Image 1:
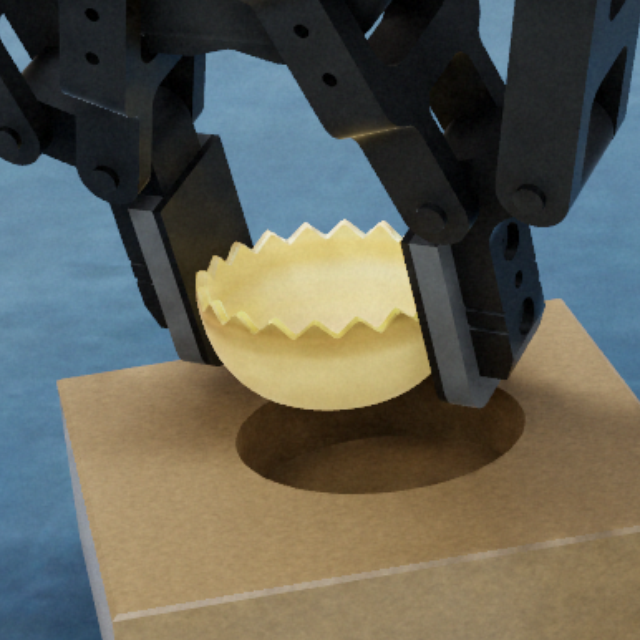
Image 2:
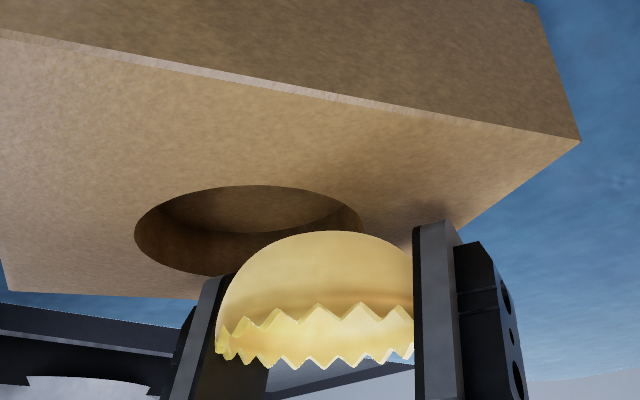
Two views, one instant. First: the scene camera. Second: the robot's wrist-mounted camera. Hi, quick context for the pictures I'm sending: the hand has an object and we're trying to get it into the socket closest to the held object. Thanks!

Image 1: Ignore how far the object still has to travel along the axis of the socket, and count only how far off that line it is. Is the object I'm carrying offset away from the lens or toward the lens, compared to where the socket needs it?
It's offset away from the lens.
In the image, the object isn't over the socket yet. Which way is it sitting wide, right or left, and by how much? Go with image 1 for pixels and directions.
Left, 6.2 mm
